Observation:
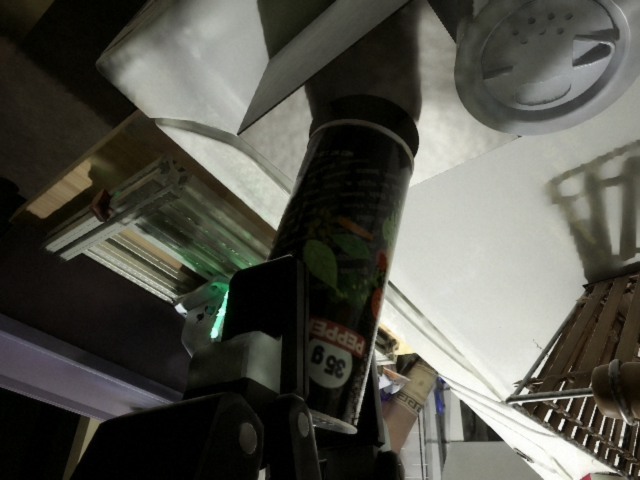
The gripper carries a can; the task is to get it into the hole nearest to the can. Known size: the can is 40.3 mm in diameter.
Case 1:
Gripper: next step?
Tilt the can's back end 5 deg right and 9 deg toward the camera, pivoting on its leading end. Shift the can 2.5 mm away from the camera. Then push it straight in.

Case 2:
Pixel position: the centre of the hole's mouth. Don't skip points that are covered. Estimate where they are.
(362, 142)

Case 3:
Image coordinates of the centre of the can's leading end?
(360, 158)

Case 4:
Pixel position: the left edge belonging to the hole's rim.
(309, 134)

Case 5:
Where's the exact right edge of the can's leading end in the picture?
(413, 170)

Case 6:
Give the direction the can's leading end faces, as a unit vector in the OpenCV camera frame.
[0.27, -0.85, 0.45]

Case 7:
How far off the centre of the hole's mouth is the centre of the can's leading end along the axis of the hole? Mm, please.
12.0 mm

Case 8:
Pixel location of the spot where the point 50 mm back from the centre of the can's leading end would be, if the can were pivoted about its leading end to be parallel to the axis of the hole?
(341, 269)

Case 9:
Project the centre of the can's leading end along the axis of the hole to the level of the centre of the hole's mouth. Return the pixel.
(363, 137)

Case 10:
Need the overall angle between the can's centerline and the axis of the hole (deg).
10 deg
